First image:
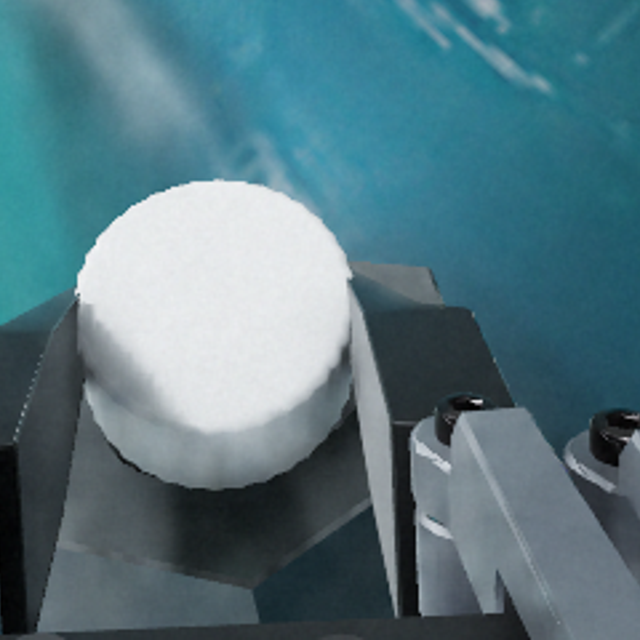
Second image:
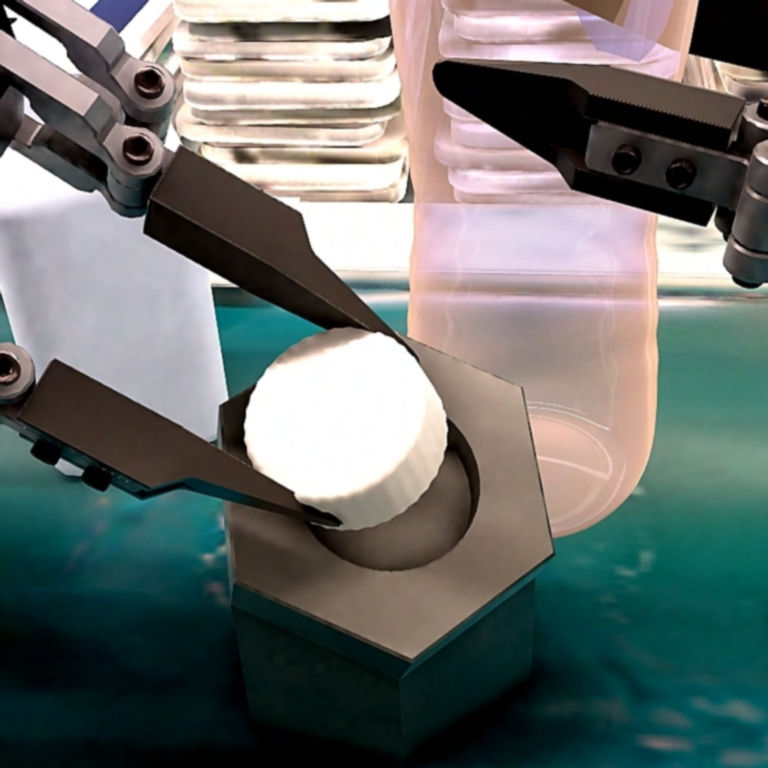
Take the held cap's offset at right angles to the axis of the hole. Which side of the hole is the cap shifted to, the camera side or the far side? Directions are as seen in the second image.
The far side, 0.7 mm.

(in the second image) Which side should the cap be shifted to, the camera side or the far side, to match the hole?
The camera side, 0.7 mm.

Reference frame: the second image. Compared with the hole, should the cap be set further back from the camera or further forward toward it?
Further forward

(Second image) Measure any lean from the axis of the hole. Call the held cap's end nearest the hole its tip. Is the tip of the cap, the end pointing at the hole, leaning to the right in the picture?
Yes

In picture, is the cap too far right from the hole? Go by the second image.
No

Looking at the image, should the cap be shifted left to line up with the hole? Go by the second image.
No

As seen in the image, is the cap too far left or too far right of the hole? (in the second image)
Too far left
